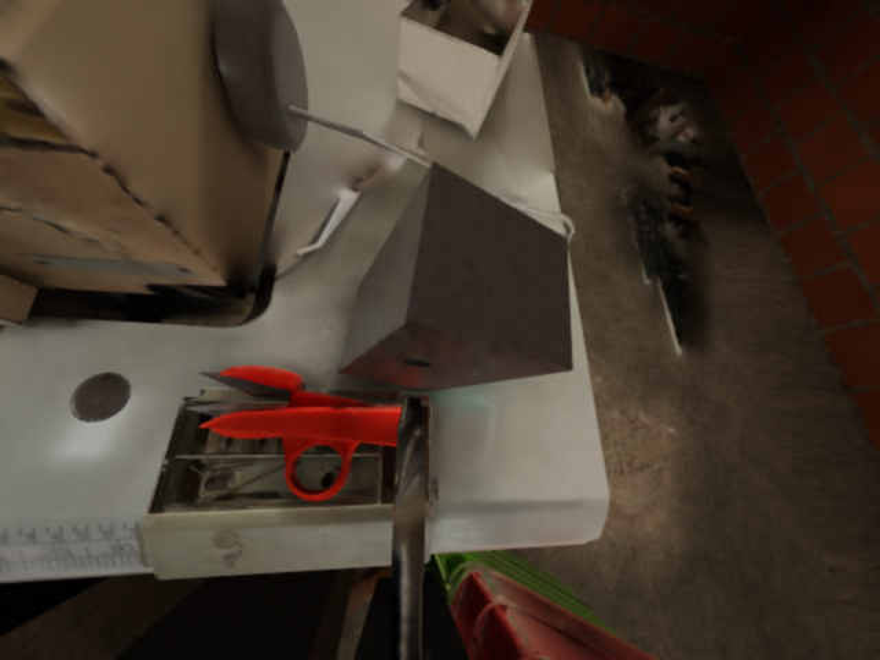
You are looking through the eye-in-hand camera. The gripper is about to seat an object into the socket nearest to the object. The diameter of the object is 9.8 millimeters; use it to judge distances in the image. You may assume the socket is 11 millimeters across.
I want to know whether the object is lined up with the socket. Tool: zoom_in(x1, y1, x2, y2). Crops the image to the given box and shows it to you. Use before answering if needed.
zoom_in(320, 320, 520, 520)
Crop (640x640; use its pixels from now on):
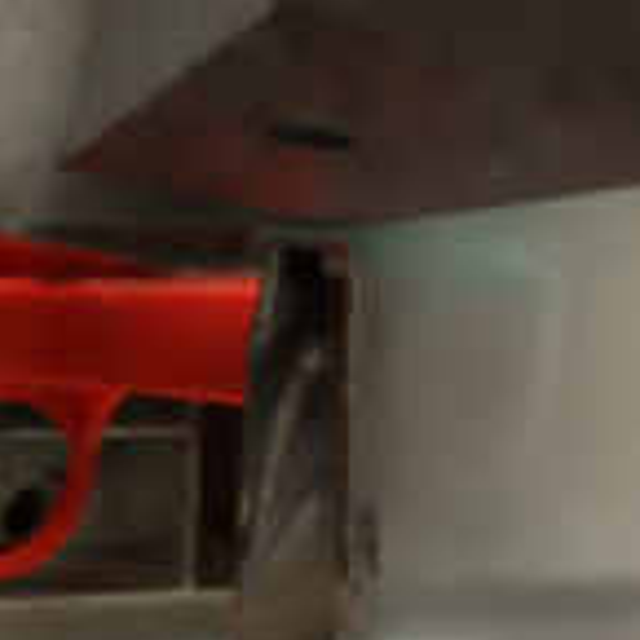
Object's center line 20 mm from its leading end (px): (290, 445)
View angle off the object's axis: 84°
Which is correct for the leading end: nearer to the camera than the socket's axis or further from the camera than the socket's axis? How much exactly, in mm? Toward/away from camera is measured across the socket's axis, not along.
Can't tell exactly from this view: probably between 9.0 mm nearer and 1.0 mm further. I'd look again from closer, or from another side.
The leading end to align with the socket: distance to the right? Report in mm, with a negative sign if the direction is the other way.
-0.2
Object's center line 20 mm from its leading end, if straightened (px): (266, 444)
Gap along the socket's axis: 13.2 mm
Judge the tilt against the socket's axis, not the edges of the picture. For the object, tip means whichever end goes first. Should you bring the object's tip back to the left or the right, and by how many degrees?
The right, 7°
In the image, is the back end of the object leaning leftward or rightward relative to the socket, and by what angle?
Rightward, 7°
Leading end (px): (295, 250)
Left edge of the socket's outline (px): (263, 131)
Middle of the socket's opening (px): (310, 138)
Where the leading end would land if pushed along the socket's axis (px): (312, 135)
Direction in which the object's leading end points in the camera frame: [-0.01, -0.94, 0.34]
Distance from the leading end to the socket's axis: 1.5 mm
